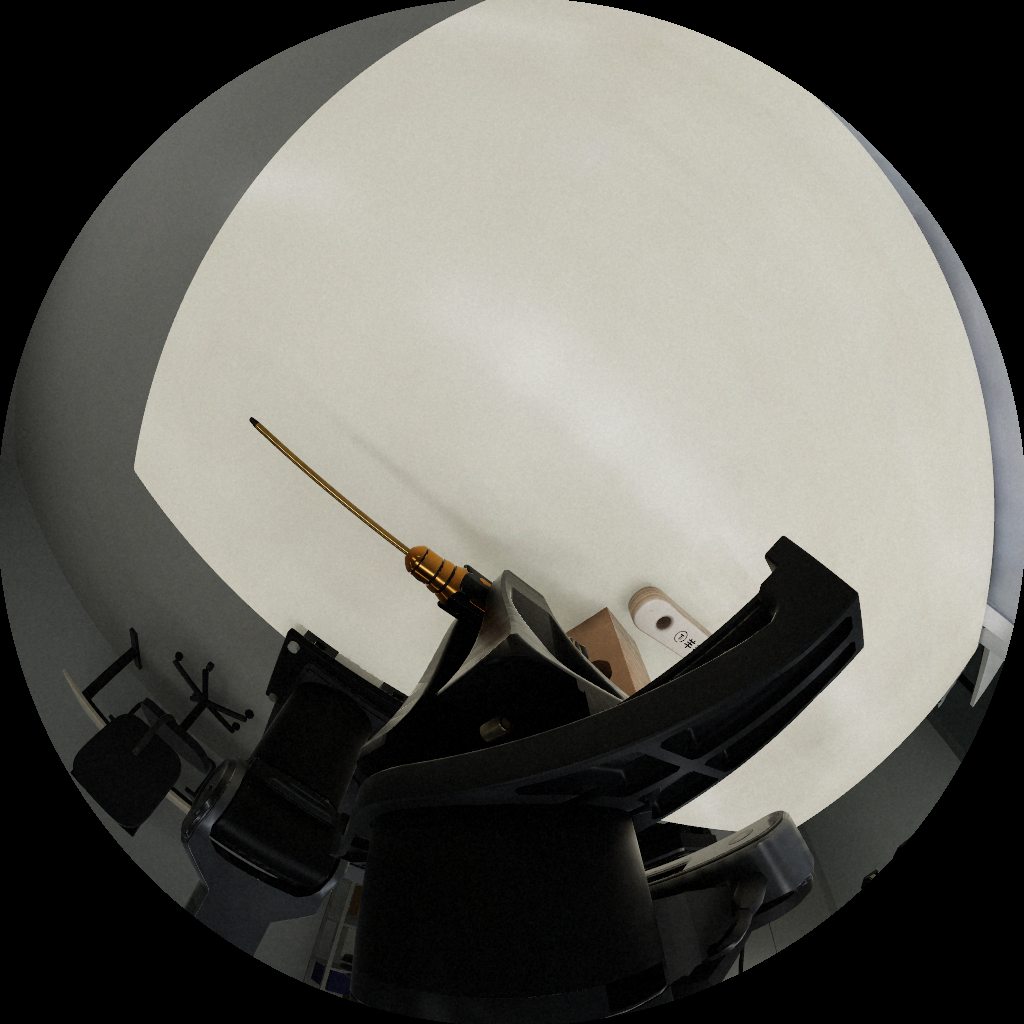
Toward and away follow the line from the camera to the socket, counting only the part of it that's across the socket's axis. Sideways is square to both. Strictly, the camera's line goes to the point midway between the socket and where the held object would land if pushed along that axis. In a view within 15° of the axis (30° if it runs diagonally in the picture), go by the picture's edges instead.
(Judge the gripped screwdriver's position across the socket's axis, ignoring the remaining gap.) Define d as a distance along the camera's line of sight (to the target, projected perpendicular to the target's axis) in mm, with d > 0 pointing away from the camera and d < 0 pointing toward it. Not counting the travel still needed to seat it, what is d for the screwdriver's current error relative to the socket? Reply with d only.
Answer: -17
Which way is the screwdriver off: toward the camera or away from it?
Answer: Toward the camera, 17 mm.
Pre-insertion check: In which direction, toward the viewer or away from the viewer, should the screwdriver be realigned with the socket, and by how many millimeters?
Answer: Away from the viewer, 17 mm
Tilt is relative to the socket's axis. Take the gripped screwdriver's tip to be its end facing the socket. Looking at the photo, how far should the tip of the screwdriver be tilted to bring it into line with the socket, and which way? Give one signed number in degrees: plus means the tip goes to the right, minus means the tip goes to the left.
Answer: -10.1°
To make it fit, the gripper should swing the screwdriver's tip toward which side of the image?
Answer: Left
